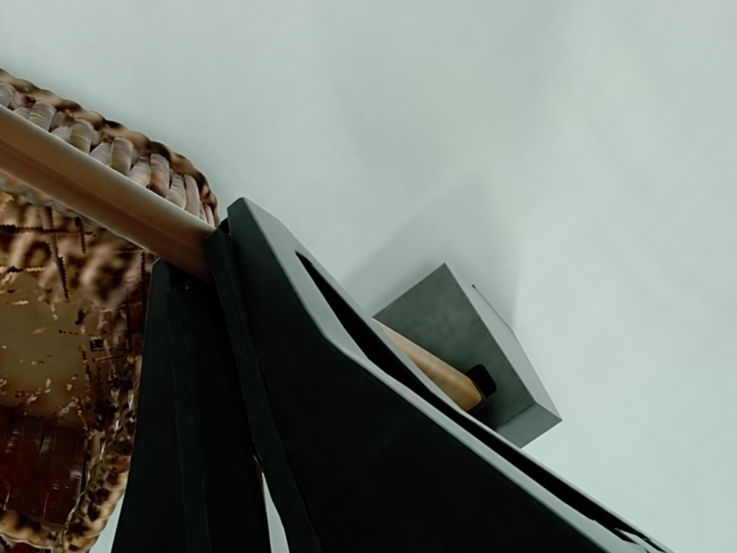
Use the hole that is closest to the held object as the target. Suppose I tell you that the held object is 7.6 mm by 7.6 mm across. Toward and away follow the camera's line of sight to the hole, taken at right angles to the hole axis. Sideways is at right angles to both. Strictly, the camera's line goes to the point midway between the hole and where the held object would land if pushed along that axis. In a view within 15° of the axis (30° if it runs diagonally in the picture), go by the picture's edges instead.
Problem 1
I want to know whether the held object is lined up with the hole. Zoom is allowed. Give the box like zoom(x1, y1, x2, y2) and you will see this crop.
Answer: zoom(420, 340, 550, 470)
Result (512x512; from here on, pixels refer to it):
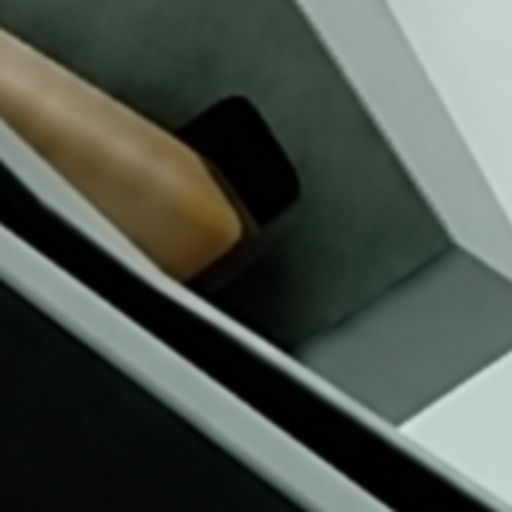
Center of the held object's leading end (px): (195,237)
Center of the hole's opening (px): (221,175)
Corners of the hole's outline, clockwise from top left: (135,160), (241,85), (309,192), (200,267)
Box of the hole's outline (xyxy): [135, 85, 309, 267]
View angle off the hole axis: 23°
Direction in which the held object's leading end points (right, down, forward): [0.43, 0.31, 0.85]
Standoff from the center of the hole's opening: 3 mm
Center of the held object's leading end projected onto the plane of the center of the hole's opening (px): (214,248)
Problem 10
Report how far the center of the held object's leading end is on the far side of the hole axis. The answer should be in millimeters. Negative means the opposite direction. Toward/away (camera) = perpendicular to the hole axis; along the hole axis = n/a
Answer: -2
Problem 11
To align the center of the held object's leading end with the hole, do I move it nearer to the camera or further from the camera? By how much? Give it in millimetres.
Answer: Further, 2 mm
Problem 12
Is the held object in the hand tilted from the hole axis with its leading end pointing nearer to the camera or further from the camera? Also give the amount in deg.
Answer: Further, 1°
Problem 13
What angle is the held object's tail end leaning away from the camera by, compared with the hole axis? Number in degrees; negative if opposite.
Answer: -1
